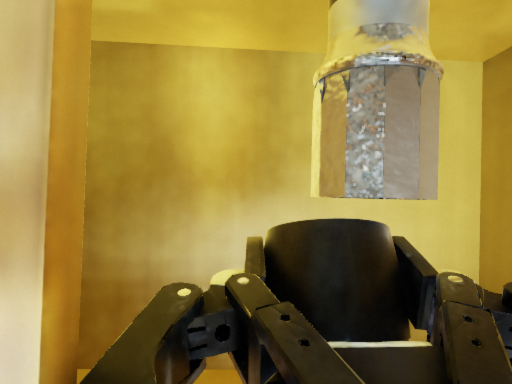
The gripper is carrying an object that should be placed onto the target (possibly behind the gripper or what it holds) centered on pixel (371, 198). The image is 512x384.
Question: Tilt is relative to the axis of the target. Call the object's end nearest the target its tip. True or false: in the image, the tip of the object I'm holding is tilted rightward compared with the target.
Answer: False

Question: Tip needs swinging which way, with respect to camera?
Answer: Toward the camera.

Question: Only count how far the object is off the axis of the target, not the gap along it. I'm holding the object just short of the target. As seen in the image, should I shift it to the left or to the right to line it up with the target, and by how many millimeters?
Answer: To the right, 18 mm

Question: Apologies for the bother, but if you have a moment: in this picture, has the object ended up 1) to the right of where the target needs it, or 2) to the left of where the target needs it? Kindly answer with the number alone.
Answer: 2
